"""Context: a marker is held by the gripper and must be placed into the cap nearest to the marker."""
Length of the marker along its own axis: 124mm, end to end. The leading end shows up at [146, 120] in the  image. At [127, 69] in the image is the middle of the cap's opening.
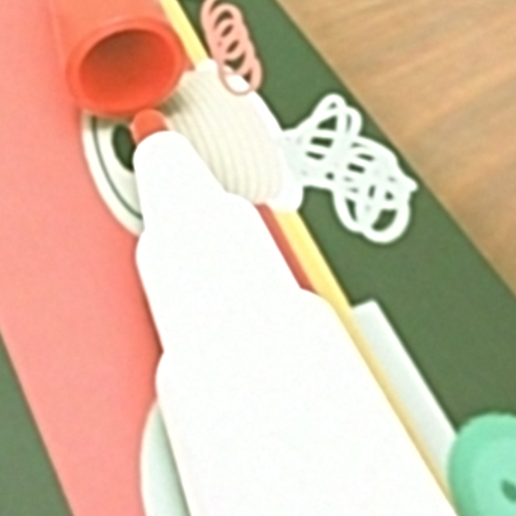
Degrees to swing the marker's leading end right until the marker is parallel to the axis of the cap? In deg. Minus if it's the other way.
+1
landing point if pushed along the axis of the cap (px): [135, 92]
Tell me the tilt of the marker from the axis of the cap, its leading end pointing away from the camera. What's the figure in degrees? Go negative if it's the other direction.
+3
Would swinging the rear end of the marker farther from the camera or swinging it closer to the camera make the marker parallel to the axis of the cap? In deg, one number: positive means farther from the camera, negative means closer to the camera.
+3
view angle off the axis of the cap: 41°
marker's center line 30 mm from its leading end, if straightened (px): [248, 385]
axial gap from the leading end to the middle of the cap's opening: 5 mm
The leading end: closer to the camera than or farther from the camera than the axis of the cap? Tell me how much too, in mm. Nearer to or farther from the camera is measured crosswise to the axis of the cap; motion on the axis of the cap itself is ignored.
farther, 4 mm
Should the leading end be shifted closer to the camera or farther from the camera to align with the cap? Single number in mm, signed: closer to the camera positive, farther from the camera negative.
+4
